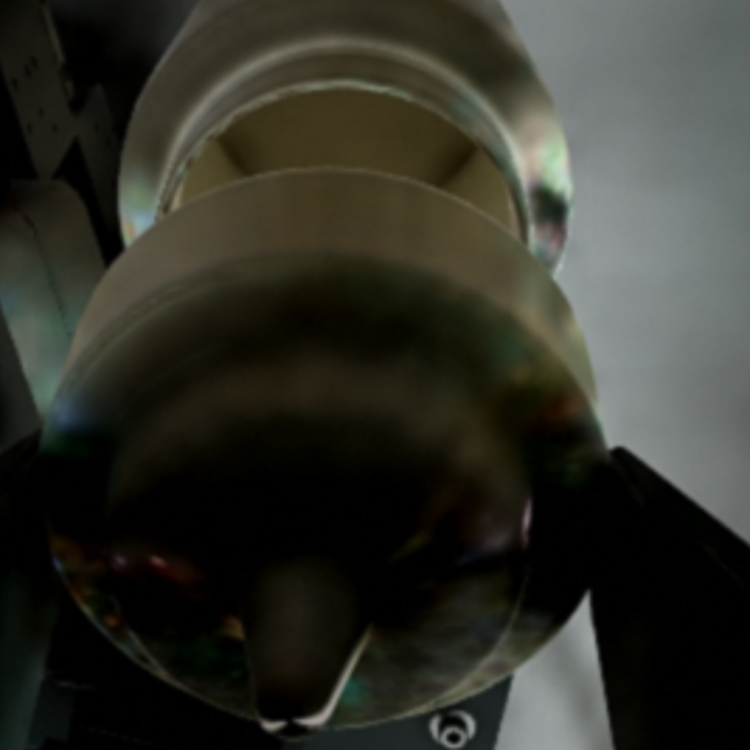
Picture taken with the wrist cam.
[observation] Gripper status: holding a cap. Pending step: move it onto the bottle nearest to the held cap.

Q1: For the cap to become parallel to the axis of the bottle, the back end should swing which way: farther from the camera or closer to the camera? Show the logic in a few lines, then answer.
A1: If it were straight, the cap would be seen about 26° from end-on
It's seen about 33° from end-on
Its back end leans 33 - 26 = 7° farther from the camera, so its leading end points closer to the camera
Answer: Closer

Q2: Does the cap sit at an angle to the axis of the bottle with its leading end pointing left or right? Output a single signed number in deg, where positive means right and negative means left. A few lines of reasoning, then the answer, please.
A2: Leading end at [329, 402]
30 mm back along its center line: [317, 578]
If it were straight, that would be at [321, 547]
The difference has a component of 3.5 px left
At about 10.68 px/mm, that's 3.5 / 10.68 = 0.3 mm
Its back end leans asin(0.3 / 30) = 1° that way, so its leading end points right
Answer: 1

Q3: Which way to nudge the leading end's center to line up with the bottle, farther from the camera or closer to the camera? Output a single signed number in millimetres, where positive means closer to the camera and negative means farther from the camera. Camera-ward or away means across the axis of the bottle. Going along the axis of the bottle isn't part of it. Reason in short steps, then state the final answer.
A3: Leading end at [329, 402], bottle at [341, 266]
Gap along the axis ≈ 35.0 mm
Pushed straight on, it lands at [334, 289]
Its miss has a component of 23.3 px farther from the camera
Scale that way ≈ 6.77 px/mm
Offset = 23.3 / 6.77 = 3.4 mm
Answer: 3.4

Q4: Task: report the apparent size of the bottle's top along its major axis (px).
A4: 383 px

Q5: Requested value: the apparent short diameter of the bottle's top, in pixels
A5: 358 px

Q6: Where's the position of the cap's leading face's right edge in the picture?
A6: [590, 416]

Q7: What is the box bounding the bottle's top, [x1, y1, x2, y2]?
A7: [151, 77, 534, 437]

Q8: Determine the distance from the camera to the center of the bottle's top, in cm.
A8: 18.6 cm

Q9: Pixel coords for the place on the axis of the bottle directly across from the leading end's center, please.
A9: [337, 375]
